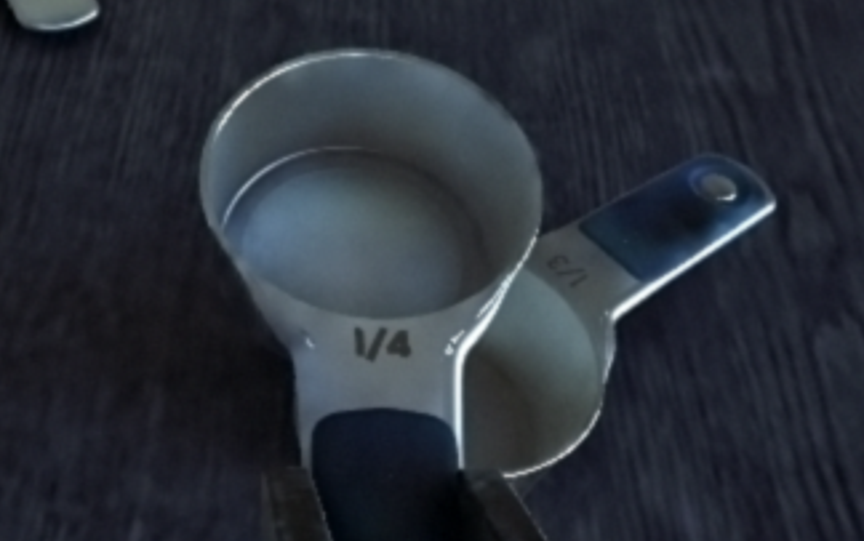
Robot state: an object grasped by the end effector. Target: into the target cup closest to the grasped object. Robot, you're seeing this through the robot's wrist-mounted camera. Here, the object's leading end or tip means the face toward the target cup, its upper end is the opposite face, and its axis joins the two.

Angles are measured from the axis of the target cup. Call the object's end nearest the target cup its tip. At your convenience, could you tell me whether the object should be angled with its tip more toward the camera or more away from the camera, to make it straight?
Toward

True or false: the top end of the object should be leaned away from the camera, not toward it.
True

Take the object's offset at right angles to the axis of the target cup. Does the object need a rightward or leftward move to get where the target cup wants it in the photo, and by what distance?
Rightward, 24.7 mm

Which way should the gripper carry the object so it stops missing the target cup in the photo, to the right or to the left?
It should carry it to the right.

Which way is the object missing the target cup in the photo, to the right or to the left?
It's missing it to the left.
